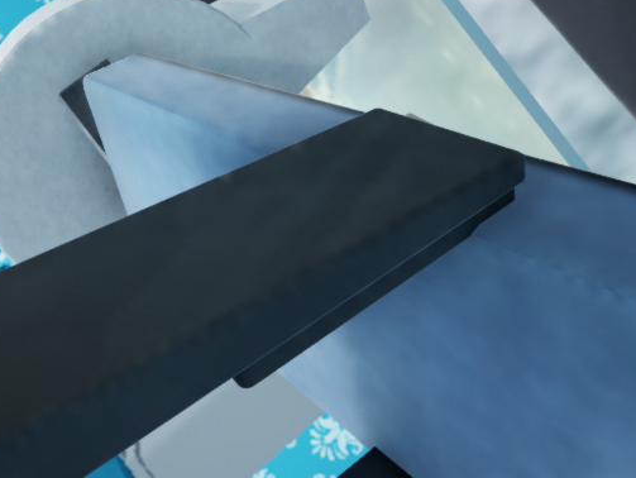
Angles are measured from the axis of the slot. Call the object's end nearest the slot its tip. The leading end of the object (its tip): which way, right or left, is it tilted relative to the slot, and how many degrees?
Left, 15°
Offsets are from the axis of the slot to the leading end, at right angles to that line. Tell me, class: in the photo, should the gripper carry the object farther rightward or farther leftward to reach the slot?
It should carry it farther rightward.
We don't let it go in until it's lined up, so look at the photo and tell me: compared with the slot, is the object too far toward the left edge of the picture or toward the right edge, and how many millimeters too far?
Toward the left edge, 3.6 mm
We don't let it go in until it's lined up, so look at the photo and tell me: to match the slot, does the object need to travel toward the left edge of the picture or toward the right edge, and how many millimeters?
Toward the right edge, 3.6 mm
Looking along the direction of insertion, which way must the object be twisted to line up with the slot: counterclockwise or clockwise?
counterclockwise
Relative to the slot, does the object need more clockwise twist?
No.
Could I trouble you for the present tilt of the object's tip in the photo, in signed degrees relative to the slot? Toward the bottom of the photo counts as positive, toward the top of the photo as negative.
-2°
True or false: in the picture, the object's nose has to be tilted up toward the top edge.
False
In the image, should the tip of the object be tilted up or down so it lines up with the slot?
down
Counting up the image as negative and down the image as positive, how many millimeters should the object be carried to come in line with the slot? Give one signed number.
+1.8 mm
